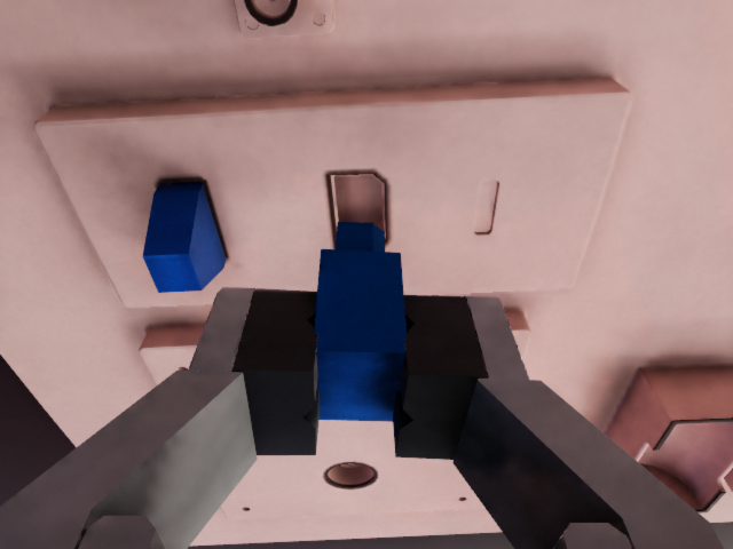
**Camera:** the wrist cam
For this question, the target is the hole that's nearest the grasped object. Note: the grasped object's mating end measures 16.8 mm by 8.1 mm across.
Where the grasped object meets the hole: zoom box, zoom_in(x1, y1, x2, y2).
zoom_in(220, 40, 670, 490)
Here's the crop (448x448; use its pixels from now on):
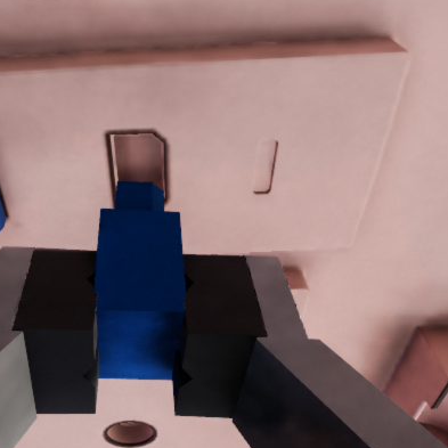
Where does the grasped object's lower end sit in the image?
(139, 215)
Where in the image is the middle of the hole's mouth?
(139, 174)
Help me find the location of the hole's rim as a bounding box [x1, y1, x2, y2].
[110, 134, 165, 209]
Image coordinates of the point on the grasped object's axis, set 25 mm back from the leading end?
(136, 345)
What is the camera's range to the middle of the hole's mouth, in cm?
10.7 cm
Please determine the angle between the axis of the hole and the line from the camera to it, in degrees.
33°
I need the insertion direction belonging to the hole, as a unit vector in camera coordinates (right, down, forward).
[-0.03, -0.64, 0.77]
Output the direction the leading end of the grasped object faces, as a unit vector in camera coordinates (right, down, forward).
[0.01, -0.77, 0.64]
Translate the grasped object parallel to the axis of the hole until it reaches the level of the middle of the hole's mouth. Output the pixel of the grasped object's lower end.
(137, 147)
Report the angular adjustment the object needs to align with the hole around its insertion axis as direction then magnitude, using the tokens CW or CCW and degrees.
CCW 5
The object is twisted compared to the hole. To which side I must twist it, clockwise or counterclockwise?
Counterclockwise
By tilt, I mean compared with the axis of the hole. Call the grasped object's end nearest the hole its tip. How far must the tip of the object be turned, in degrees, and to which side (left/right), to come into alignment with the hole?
2 degrees, left
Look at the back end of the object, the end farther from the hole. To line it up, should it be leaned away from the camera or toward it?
Toward it
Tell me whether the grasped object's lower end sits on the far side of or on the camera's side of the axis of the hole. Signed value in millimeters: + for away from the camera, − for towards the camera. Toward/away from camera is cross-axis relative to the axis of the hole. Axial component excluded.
-7
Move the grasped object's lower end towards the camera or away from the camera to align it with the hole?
away
